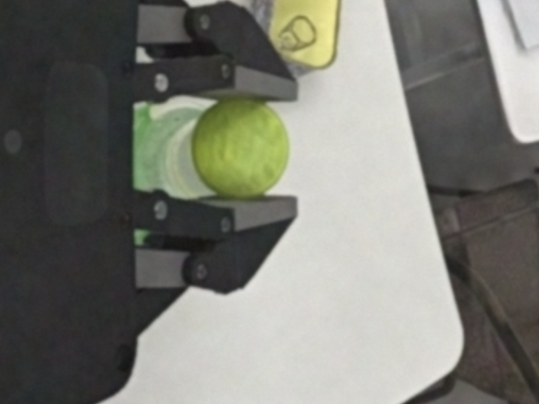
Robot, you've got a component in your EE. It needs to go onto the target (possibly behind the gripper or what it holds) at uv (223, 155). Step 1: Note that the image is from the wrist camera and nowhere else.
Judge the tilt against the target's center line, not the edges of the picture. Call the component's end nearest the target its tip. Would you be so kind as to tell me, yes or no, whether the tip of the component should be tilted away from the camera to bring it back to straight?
No
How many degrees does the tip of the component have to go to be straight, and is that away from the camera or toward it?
20°, toward the camera
